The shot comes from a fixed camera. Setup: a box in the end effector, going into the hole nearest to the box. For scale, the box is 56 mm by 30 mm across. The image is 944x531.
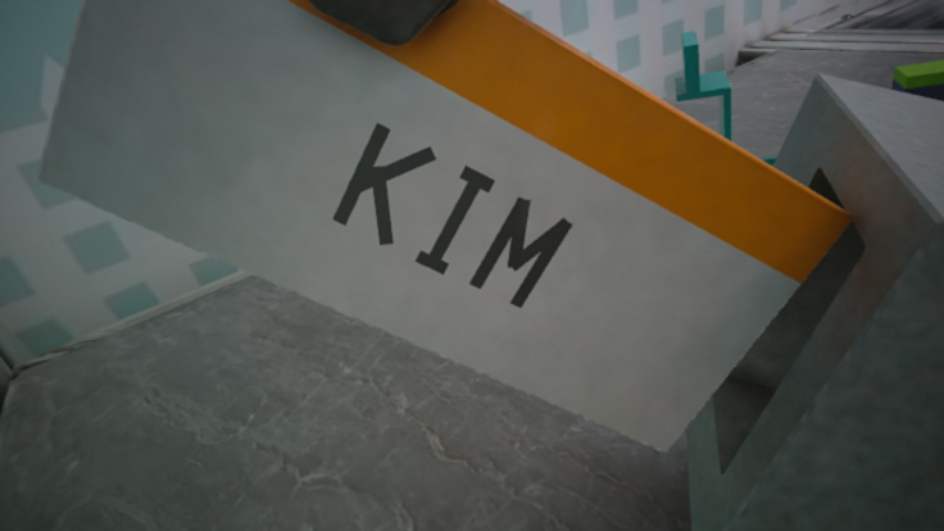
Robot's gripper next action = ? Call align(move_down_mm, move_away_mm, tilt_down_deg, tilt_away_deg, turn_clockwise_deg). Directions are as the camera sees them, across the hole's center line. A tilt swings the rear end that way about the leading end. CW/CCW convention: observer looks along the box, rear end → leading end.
align(0.5, 4.4, 11, 19, 15)
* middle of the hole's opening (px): (768,325)
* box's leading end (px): (720,310)
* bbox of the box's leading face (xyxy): [626, 175, 858, 456]
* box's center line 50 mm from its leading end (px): (511,202)
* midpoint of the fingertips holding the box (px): (371,12)
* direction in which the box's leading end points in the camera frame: [0.88, 0.42, 0.23]
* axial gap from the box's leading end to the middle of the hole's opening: 11.6 mm
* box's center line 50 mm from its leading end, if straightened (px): (489,248)
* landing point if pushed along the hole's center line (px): (777,325)
